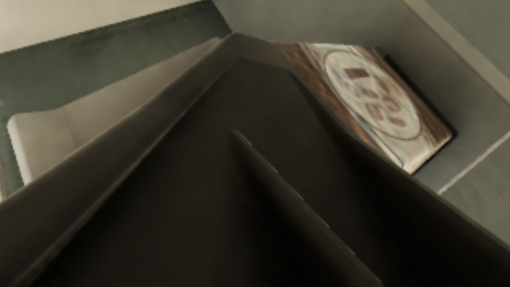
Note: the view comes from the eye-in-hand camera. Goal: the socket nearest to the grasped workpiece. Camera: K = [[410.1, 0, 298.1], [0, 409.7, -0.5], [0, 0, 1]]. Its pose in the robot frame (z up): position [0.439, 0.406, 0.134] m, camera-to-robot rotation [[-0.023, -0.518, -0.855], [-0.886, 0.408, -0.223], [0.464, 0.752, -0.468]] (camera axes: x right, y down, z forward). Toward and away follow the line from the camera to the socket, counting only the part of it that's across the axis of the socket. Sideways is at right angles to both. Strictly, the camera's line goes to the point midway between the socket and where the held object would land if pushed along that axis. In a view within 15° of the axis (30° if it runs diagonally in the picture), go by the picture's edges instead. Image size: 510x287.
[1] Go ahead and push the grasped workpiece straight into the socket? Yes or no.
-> No. Tilt the grasped workpiece's tail end 5° to the far side, pivoting on its leading end. Then slide it straight in.

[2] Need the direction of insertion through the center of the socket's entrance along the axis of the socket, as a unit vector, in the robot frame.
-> [-0.73, -0.69, 0.00]

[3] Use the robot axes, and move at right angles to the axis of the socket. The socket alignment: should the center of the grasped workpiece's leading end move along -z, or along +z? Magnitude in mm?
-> 0 mm

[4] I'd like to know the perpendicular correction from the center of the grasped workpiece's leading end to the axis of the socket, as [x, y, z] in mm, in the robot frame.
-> [-0.2, 0.2, 0.1]

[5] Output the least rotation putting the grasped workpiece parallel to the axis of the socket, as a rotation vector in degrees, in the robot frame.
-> [-2, 2, 4]
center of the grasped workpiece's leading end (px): (370, 125)
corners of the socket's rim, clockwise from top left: (378, 43), (460, 134), (379, 206), (315, 114)
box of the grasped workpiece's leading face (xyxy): [302, 44, 454, 210]
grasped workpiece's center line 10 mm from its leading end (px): (356, 129)
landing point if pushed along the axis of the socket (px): (379, 122)
